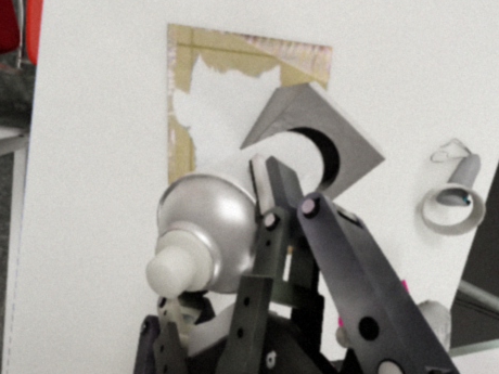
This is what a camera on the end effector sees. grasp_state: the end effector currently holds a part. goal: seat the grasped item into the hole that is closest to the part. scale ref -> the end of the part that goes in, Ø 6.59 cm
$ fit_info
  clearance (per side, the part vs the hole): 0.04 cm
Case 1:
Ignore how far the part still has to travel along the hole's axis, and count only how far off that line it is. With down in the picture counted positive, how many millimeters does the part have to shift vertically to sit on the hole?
-3.6 mm

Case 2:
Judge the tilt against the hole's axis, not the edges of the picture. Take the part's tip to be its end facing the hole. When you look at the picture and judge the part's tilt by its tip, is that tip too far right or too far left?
The tip is too far right.

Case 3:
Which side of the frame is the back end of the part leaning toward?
Left

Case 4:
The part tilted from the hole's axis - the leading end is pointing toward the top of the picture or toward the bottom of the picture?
down

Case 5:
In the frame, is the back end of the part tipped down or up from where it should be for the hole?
up
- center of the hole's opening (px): [302, 162]
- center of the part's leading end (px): [287, 166]
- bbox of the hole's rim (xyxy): [268, 127, 339, 195]
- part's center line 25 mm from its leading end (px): [280, 173]
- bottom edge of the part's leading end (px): [285, 199]
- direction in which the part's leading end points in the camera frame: [0.38, -0.27, 0.88]
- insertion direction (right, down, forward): [0.33, -0.33, 0.88]
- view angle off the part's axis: 21°

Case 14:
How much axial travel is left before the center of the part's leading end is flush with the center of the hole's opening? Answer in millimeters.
Unclear from this far: probably 0 to 17 mm. A closer look would settle it.
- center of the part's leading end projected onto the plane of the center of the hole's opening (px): [288, 164]
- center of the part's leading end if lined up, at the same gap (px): [301, 164]
